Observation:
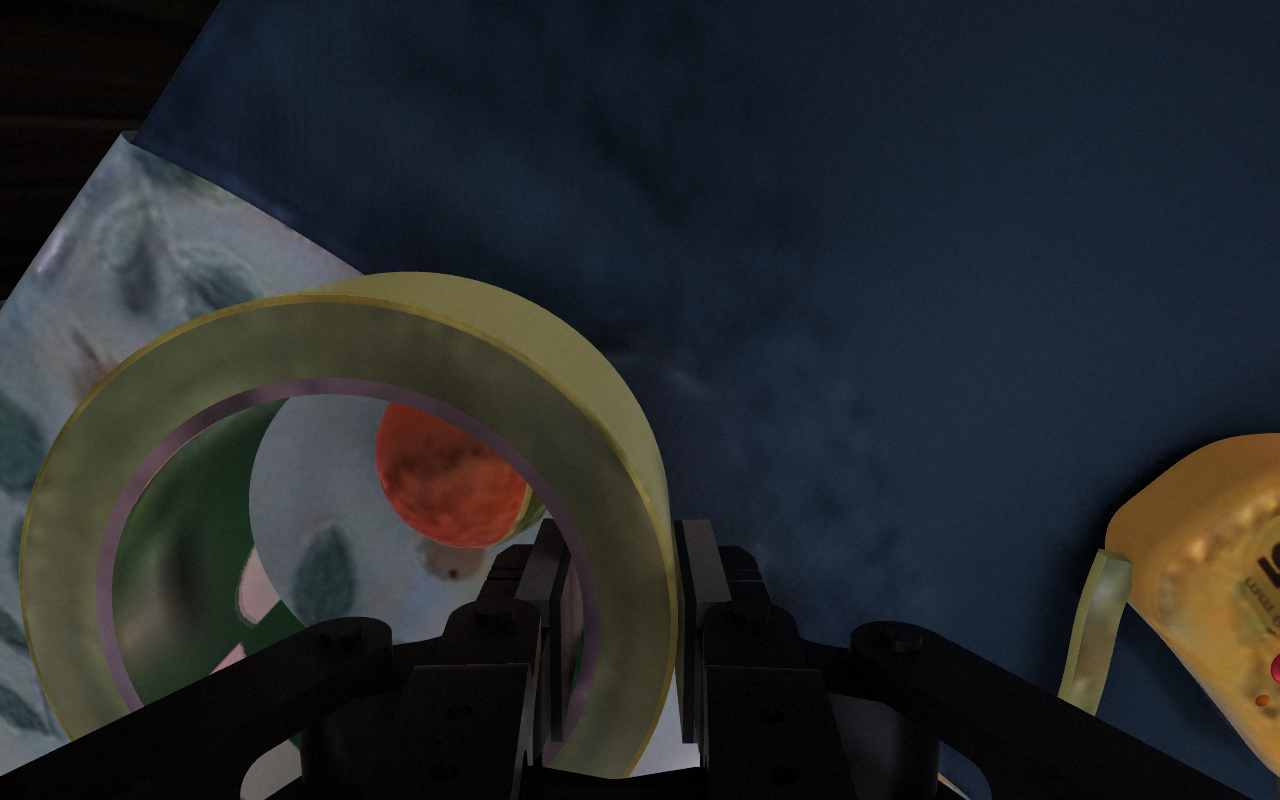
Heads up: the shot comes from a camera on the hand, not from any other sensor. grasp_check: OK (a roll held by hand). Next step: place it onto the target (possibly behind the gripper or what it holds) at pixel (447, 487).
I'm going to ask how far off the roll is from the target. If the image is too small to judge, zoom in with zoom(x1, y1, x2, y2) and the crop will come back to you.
zoom(130, 80, 850, 800)
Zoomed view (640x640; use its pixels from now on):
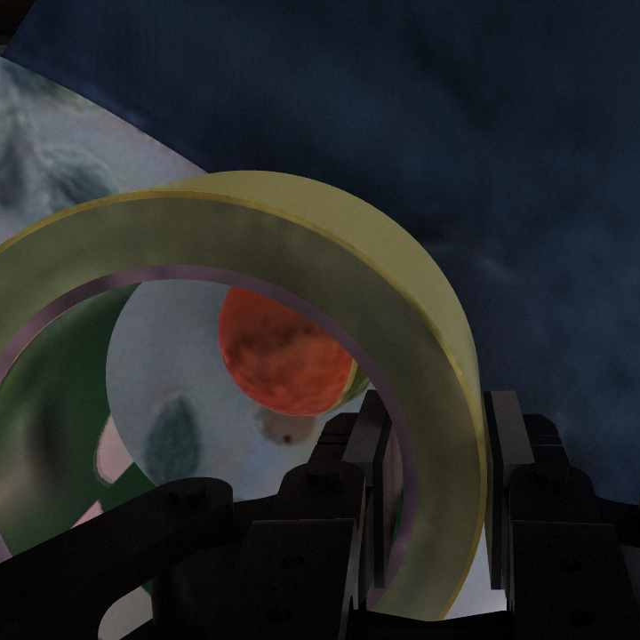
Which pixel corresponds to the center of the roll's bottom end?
(261, 389)
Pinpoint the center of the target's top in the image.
(282, 361)
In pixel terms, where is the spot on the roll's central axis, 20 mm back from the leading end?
(238, 423)
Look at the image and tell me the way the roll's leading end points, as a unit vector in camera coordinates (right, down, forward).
[0.01, -0.22, 0.98]
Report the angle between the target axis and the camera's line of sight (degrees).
27.1
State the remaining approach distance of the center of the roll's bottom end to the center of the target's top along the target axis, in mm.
18 mm
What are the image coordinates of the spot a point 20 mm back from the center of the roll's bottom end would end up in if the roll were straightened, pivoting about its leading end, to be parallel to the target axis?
(233, 428)
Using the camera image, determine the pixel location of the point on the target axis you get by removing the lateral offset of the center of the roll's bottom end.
(262, 389)
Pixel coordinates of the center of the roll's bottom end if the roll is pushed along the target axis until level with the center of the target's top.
(282, 361)
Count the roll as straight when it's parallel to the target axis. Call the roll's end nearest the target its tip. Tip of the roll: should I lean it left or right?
Right.
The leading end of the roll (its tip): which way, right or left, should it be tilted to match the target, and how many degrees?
Right, 3.1°
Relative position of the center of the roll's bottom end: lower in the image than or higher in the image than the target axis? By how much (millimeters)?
0 mm
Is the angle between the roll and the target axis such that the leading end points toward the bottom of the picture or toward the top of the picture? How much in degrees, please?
3.6° down
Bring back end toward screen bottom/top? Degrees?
Toward screen bottom, 3.6°
